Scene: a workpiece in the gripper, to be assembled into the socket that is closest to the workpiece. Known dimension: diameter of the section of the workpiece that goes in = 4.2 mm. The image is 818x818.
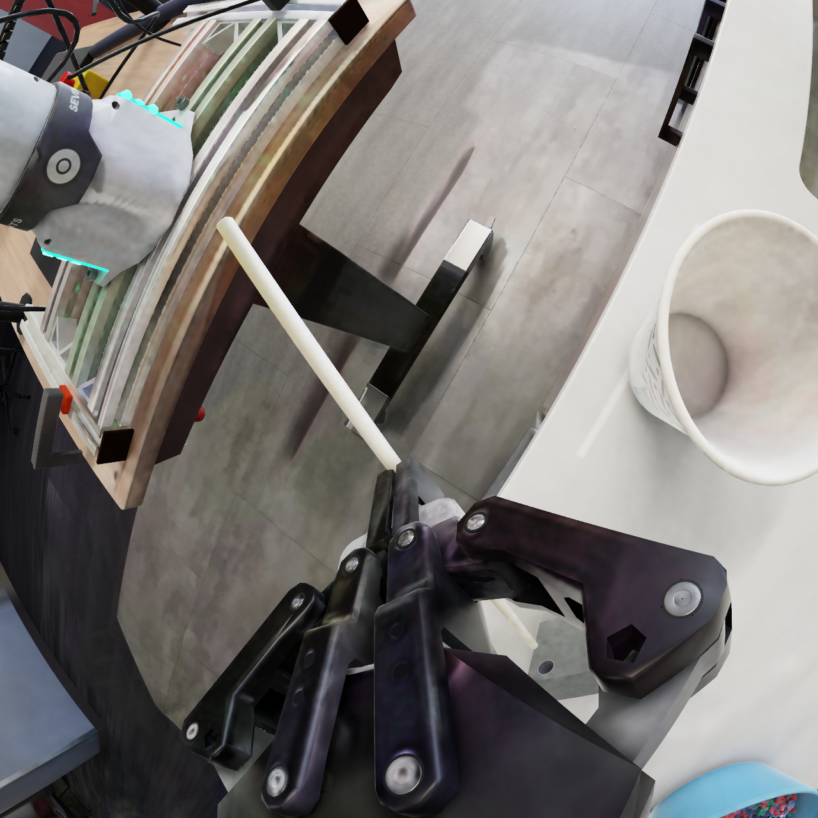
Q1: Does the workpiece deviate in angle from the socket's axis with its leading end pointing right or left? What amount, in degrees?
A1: 0°
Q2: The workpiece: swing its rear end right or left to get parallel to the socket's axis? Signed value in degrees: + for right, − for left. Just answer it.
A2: 0
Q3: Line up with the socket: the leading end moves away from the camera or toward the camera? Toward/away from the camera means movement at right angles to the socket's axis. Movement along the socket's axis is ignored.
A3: Away
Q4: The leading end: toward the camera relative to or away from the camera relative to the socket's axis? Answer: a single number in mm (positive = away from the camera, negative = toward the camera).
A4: -7
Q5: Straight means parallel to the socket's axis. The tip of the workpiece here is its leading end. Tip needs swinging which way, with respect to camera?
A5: Toward the camera.
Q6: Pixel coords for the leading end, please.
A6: (534, 646)
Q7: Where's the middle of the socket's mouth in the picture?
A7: (545, 667)
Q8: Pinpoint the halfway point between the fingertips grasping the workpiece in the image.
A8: (410, 485)
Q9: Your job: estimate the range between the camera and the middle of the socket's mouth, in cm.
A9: 23.0 cm
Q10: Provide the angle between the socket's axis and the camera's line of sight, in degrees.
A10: 44°
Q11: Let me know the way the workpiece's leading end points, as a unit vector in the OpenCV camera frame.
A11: [0.55, 0.80, 0.24]
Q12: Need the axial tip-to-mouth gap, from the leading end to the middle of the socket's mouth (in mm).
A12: 24 mm
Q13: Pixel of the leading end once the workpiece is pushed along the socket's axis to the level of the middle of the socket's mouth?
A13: (555, 671)
